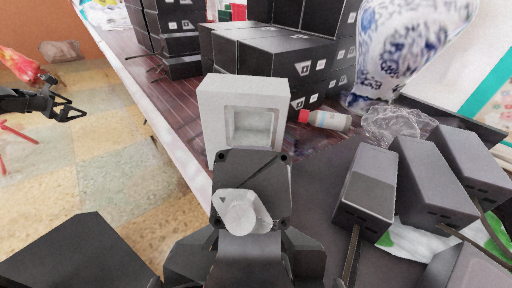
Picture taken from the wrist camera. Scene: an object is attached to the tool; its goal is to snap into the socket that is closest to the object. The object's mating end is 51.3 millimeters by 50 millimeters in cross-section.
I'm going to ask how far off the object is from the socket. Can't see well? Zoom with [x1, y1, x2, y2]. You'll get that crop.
[200, 90, 320, 210]
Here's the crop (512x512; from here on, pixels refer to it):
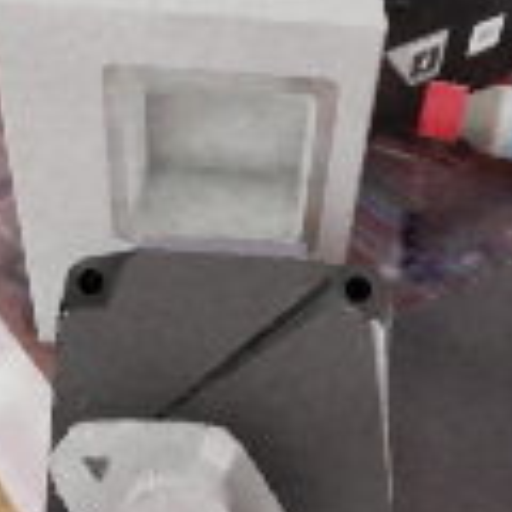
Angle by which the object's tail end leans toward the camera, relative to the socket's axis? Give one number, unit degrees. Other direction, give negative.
-5
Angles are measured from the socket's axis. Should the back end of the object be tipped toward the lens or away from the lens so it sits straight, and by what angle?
Toward the lens, 5°
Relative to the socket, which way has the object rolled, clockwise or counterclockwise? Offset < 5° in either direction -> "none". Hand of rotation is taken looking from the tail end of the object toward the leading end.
none
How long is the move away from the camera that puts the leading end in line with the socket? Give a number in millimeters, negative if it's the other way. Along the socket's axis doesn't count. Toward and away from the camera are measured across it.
-35.9
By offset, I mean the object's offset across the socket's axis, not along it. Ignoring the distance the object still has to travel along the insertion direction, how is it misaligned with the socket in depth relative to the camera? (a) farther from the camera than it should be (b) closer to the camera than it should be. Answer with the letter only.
a
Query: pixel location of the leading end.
x=216, y=287
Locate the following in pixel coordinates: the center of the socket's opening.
x=216, y=167
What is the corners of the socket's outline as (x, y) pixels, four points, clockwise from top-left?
x=121, y=80, x=318, y=95, x=300, y=242, x=129, y=229
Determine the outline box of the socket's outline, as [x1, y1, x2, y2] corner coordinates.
[121, 80, 318, 242]
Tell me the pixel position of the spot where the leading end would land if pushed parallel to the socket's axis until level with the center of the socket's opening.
x=220, y=256
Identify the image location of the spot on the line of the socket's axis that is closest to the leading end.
x=212, y=197
